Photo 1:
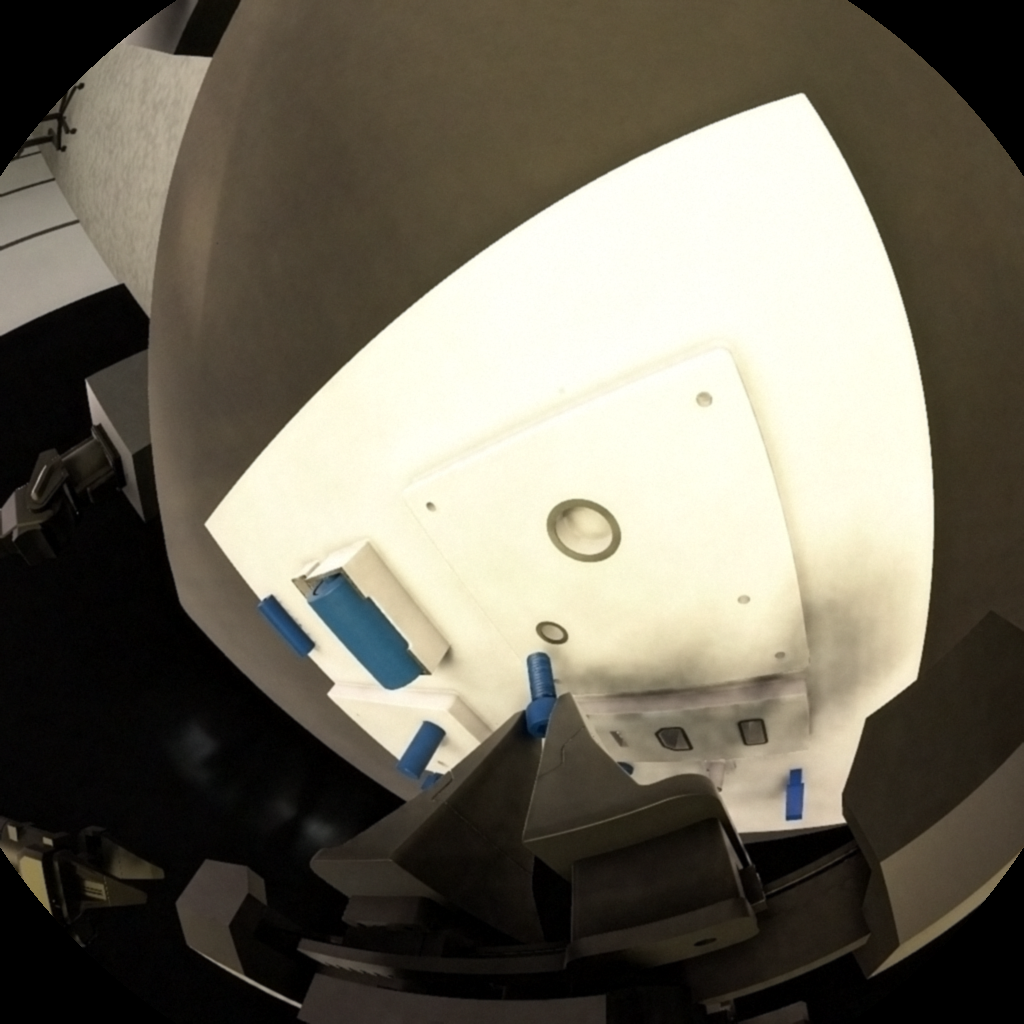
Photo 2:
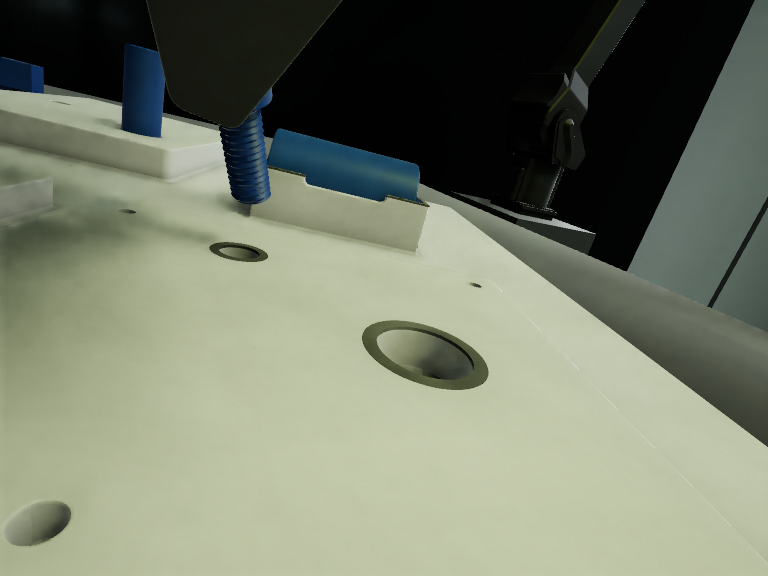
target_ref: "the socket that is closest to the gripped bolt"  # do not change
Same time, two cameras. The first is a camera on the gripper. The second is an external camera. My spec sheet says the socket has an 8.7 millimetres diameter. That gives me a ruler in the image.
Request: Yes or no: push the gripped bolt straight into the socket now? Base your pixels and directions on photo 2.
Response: No. Swing the gripped bolt's back end 14 degrees right and 23 degrees away from the camera, pivoting on its leading end. Move the gripped bolt 0.8 mm left. Then slide it straight in.
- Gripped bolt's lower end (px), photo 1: (538,659)
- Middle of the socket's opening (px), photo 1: (551,633)
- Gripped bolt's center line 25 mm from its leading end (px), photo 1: (547,719)
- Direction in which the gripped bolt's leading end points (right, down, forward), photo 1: [-0.07, -0.51, 0.86]
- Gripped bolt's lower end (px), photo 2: (251,194)
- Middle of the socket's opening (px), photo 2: (239,251)
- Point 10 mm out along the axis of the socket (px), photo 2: (245,208)
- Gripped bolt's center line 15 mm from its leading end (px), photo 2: (241,126)
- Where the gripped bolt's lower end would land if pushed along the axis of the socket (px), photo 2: (243,251)
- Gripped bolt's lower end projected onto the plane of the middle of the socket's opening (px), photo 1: (550,632)
